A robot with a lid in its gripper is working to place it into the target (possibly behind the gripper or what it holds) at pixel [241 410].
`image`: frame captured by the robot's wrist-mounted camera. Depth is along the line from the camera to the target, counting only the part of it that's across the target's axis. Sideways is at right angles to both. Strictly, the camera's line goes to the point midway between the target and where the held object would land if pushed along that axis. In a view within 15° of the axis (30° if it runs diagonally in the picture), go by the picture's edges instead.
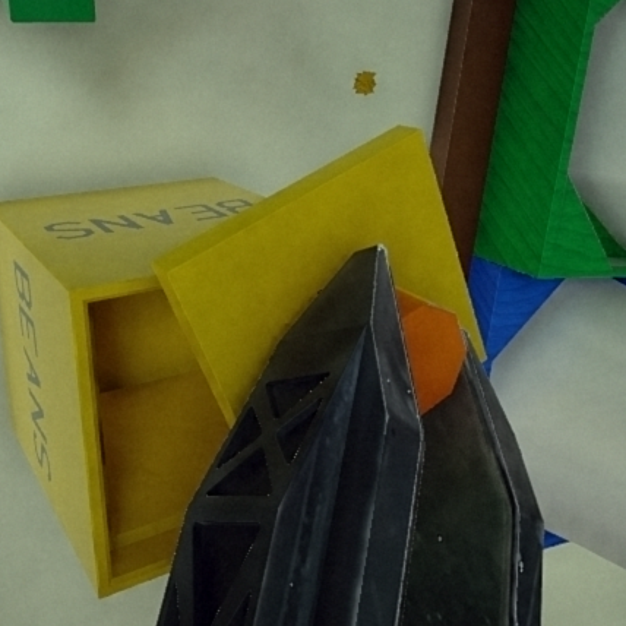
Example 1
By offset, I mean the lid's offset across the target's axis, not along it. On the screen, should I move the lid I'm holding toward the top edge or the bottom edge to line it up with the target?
bottom
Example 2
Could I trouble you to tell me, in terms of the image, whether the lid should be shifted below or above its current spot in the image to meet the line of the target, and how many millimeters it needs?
Below, 21.5 mm
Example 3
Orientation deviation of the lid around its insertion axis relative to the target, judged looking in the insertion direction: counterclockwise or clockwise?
counterclockwise
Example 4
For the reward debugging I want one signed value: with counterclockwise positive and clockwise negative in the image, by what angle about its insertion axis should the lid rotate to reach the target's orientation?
-20.8°
